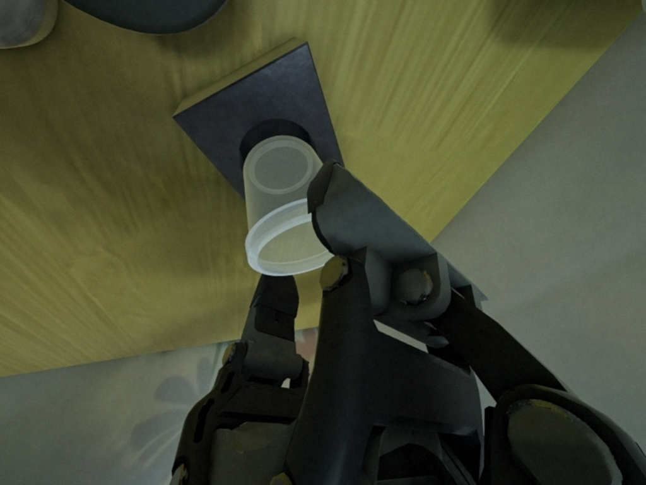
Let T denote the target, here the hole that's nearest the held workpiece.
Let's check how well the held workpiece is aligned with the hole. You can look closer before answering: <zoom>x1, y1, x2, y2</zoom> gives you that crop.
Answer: <zoom>160, 70, 380, 290</zoom>
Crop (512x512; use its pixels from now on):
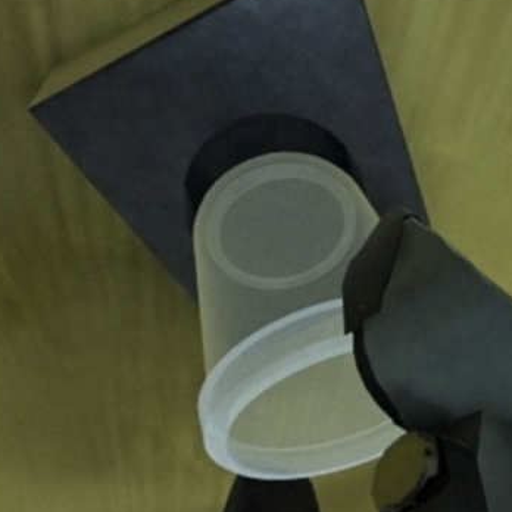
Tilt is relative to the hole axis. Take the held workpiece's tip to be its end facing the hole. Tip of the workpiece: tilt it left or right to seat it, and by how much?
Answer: Right by 3°
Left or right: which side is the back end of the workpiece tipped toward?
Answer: Right
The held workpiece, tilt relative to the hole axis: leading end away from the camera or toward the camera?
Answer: toward
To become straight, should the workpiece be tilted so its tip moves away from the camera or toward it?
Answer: It should be tilted so its tip moves away from the camera.
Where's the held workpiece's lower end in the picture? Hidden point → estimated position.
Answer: (282, 228)
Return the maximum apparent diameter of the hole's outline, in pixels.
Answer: 185
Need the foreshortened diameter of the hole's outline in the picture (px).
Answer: 176
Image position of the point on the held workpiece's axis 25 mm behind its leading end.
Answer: (308, 301)
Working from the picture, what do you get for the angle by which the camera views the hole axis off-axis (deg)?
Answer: 26
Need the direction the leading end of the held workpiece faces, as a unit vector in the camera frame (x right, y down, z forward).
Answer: [-0.33, -0.84, 0.43]
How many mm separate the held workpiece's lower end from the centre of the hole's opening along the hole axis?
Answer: 8.8 mm
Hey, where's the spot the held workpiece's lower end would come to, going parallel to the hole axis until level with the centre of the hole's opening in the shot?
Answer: (278, 213)
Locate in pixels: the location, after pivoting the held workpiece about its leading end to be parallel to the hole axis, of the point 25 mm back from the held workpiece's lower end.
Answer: (297, 282)
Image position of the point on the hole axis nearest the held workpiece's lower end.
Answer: (284, 229)
